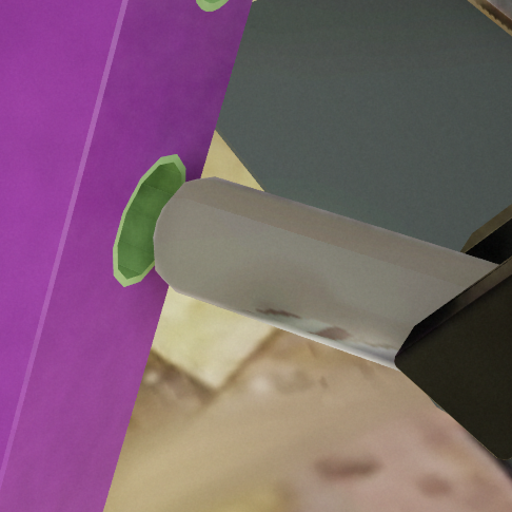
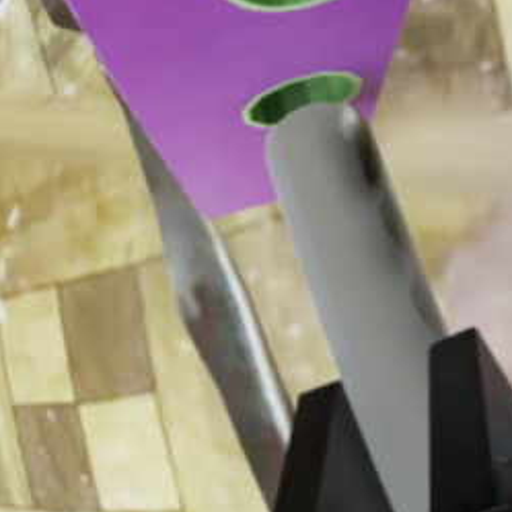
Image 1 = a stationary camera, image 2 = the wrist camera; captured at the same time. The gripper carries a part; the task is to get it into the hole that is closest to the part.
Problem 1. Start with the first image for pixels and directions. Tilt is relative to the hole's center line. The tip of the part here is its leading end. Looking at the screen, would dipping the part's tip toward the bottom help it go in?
No
